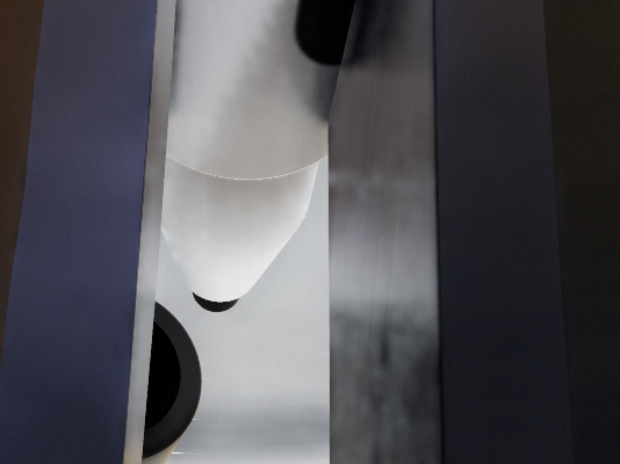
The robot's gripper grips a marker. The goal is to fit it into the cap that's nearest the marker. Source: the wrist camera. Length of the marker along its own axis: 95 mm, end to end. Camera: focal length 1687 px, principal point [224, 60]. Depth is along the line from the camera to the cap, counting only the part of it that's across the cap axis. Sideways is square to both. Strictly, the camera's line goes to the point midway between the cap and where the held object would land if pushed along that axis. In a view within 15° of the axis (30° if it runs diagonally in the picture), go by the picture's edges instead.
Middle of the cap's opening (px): [109, 367]
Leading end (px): [214, 303]
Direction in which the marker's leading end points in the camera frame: [-0.06, 0.54, 0.84]
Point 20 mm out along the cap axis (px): [215, 159]
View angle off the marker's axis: 25 degrees
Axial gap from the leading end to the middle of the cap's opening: 6 mm
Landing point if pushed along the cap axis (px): [184, 355]
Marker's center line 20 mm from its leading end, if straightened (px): [350, 71]

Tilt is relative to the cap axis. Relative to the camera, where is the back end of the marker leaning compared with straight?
Toward the camera

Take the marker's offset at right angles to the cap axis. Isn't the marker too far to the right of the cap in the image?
Yes

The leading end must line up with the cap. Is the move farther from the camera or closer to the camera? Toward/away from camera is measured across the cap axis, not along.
Closer

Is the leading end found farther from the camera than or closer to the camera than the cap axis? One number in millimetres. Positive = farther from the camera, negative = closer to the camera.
+3

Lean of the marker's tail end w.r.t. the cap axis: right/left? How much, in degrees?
Left, 10 degrees

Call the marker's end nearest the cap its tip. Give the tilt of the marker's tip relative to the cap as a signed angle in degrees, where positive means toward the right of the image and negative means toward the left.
+10°
